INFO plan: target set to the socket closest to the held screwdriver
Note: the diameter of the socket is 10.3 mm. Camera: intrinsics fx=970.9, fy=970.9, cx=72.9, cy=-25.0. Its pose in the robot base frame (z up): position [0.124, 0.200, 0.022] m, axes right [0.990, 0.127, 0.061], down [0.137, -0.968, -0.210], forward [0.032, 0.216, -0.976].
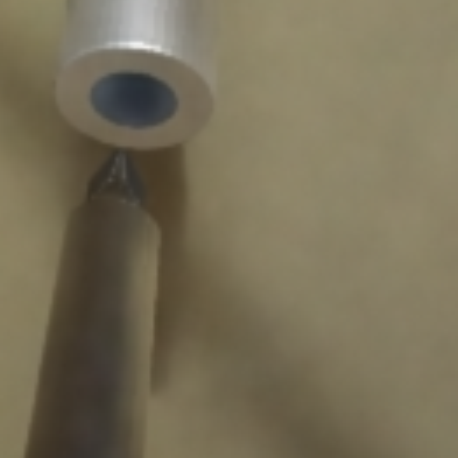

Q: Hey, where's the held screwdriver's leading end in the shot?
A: (121, 150)
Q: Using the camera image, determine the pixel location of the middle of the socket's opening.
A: (133, 100)
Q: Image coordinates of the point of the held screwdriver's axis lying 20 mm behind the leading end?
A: (103, 303)
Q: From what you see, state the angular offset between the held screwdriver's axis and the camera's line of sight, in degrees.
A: 44
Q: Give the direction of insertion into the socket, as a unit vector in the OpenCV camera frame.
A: [0.14, -0.69, 0.71]
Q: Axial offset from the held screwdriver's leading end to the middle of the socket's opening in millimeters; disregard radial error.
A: 8 mm
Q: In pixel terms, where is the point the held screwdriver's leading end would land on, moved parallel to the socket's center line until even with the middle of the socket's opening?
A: (129, 91)
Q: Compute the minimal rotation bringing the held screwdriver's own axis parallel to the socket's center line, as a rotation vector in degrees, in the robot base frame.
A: [11, 0, 1]
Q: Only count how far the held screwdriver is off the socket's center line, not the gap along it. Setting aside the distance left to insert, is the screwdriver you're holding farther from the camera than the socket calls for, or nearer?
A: Nearer
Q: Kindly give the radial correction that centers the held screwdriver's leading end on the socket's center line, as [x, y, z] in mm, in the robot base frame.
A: [0.7, -0.9, -1.3]
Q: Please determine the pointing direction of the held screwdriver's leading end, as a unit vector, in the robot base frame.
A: [0.08, 0.72, -0.69]
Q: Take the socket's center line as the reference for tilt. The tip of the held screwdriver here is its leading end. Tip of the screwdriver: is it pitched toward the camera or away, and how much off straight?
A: Away, 11°
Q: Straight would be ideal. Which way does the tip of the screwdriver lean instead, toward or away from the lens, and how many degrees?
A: Away from the lens, 11°
